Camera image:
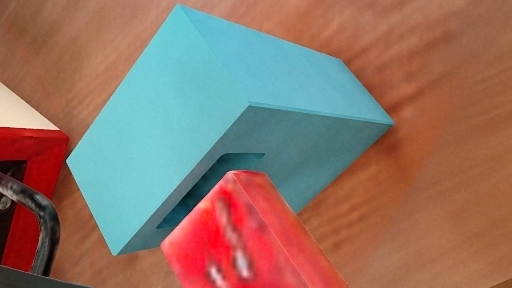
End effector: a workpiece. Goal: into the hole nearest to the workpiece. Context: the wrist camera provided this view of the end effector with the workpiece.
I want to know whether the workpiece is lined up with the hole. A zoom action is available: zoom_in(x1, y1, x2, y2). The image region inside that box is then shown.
zoom_in(100, 38, 350, 288)
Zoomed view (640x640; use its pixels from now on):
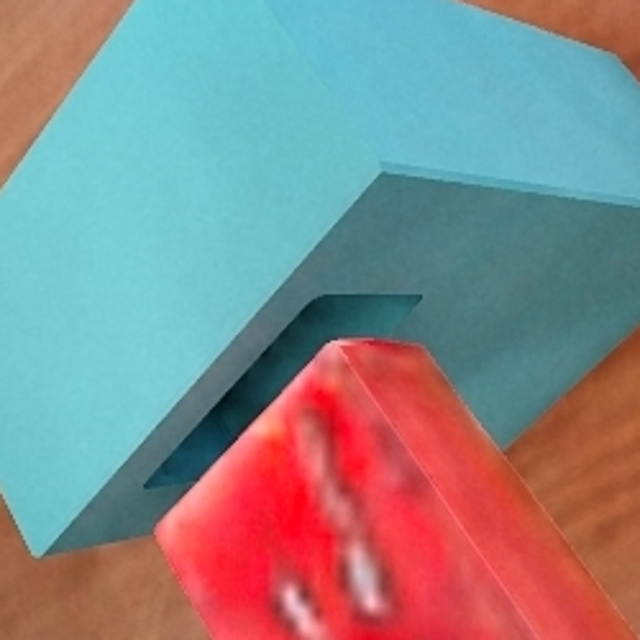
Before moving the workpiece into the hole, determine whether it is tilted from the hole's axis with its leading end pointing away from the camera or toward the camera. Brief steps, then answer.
If it were straight, the workpiece would be seen about 70° from end-on
It's seen about 67° from end-on
Its tail end leans 70 - 67 = 3° toward the camera, so its leading end points away from the camera
=> away
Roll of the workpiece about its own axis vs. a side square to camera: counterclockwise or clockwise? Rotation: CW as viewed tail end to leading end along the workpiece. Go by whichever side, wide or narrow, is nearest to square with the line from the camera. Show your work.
Across its leading end, its midline runs from (200, 522) to (379, 334)
Square to the camera, that would run from (161, 514) to (407, 352)
So it's rolled about 31° counterclockwise
=> counterclockwise
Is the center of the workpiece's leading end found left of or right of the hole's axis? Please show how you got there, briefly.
Leading end at (286, 432), hole at (283, 391)
Gap along the axis ≈ 3.8 mm
Pushed straight in, it lands at (266, 400)
Its miss has a component of 18.7 px left
Scale that way ≈ 10.57 px/mm
Offset = 18.7 / 10.57 = 1.8 mm
=> left
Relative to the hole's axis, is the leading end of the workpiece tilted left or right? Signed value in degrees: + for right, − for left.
-1
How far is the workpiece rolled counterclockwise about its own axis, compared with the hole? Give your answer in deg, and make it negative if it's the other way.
-5
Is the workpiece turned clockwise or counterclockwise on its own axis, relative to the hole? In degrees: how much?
5° clockwise
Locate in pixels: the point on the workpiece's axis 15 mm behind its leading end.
(371, 563)
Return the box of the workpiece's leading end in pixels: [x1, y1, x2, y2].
[144, 330, 424, 528]
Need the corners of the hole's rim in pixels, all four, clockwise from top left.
(315, 293), (427, 294), (257, 471), (137, 490)
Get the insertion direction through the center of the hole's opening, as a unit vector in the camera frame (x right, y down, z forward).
[-0.53, -0.75, 0.40]
